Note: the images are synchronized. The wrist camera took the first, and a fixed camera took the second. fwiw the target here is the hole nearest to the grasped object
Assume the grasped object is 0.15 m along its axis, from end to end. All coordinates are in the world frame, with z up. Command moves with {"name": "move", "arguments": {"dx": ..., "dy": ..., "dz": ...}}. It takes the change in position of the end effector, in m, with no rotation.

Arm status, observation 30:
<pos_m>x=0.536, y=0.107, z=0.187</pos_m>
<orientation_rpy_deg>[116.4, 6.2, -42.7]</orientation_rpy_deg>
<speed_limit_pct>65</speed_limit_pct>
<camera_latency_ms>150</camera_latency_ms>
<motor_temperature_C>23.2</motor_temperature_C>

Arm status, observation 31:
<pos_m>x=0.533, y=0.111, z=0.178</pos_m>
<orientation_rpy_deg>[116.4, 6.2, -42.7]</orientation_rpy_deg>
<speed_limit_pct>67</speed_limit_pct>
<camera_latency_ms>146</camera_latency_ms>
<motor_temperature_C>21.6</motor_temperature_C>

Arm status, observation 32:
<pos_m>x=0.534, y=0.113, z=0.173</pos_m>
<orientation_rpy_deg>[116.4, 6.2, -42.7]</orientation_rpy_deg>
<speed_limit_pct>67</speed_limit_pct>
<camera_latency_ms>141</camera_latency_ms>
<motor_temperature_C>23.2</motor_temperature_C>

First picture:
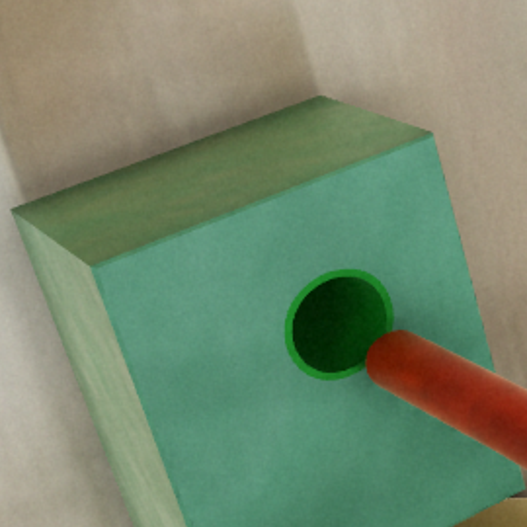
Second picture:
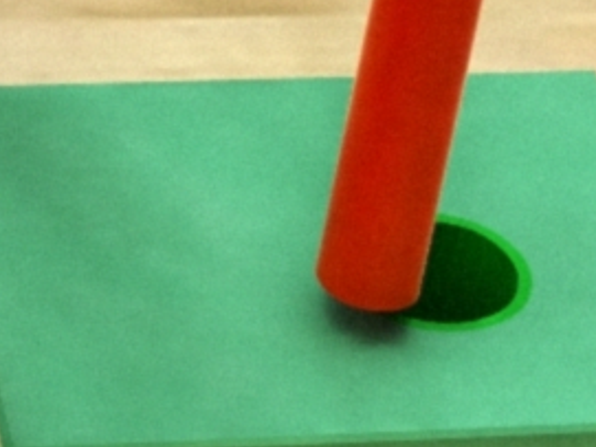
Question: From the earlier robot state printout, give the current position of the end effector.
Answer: x=0.534, y=0.113, z=0.173
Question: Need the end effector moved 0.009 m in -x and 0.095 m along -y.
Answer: {"name": "move", "arguments": {"dx": -0.009, "dy": -0.095, "dz": 0.000}}
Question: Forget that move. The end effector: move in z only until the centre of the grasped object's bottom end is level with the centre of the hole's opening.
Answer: {"name": "move", "arguments": {"dx": 0.000, "dy": 0.000, "dz": -0.003}}
